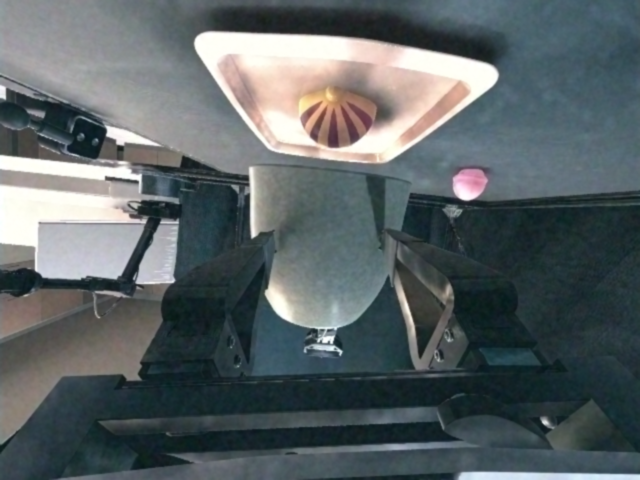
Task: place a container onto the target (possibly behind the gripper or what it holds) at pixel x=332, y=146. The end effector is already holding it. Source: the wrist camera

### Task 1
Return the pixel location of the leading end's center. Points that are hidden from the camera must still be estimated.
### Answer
[330, 175]

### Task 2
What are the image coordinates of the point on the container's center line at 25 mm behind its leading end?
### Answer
[326, 207]

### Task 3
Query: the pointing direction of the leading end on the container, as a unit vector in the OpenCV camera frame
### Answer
[0.10, -0.98, -0.18]

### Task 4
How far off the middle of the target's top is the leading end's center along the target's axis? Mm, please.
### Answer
21 mm

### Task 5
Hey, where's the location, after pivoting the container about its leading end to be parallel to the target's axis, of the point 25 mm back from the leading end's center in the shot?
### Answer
[326, 207]

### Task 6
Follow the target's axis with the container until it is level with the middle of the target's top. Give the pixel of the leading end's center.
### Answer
[333, 149]

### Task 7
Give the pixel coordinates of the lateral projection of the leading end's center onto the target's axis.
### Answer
[329, 174]

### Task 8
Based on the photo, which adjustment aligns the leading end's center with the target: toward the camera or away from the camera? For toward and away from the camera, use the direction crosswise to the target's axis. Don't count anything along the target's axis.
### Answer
Toward

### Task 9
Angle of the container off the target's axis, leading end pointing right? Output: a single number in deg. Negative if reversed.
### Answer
-0.3

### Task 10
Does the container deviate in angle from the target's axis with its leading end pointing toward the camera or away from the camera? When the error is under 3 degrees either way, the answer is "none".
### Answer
Toward

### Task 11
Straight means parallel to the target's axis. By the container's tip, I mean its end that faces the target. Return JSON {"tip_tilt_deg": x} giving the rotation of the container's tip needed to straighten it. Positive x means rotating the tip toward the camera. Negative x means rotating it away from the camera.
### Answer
{"tip_tilt_deg": -4.2}
